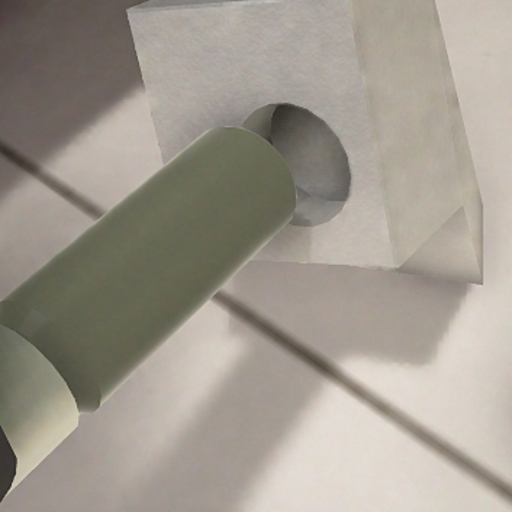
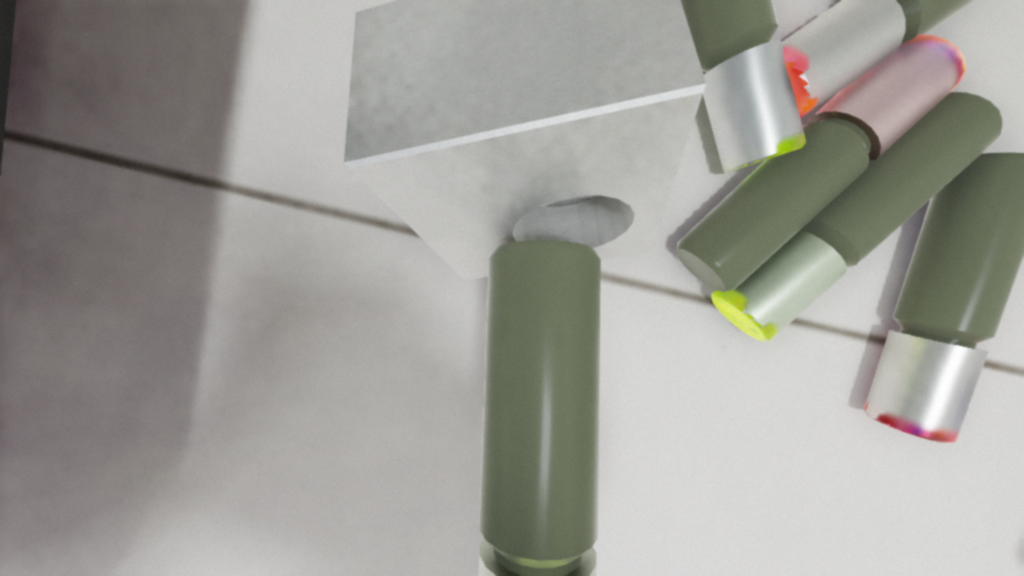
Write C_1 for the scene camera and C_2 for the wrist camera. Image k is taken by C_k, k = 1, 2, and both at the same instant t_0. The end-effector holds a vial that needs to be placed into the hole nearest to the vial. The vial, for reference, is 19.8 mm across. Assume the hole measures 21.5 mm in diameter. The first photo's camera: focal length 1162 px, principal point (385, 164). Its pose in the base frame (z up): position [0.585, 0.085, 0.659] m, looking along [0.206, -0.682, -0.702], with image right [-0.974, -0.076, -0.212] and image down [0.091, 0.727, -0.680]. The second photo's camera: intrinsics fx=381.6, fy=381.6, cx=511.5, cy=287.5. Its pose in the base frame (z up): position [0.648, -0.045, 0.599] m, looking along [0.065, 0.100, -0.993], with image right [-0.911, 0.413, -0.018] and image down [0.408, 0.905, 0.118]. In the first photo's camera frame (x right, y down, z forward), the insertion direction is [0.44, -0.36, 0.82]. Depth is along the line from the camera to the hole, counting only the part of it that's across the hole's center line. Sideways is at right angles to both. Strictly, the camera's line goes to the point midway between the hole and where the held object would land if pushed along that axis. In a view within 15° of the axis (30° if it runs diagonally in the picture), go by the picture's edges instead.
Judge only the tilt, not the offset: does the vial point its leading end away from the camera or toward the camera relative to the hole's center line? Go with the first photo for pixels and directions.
Toward

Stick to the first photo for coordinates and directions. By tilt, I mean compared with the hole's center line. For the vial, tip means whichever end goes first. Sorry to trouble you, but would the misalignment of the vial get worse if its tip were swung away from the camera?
No

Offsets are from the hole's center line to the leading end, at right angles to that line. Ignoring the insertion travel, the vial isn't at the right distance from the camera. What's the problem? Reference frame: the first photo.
It's too far from the camera.

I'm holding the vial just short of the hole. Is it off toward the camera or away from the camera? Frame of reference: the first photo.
It's off away from the camera.

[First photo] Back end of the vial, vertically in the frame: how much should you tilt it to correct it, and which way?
6°, up
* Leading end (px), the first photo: (252, 172)
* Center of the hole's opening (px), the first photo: (292, 166)
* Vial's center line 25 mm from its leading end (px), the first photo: (151, 263)
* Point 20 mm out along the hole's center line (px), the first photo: (223, 213)
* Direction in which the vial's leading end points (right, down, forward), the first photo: [0.53, -0.54, 0.66]
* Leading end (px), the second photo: (544, 250)
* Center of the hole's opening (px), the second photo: (572, 228)
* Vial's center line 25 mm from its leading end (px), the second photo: (541, 392)
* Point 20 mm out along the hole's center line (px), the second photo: (587, 337)
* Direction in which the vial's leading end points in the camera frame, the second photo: [0.03, -1.00, 0.09]
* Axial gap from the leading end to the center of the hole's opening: 3.5 mm
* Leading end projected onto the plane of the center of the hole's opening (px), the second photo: (542, 233)
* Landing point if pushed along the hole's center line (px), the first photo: (264, 164)
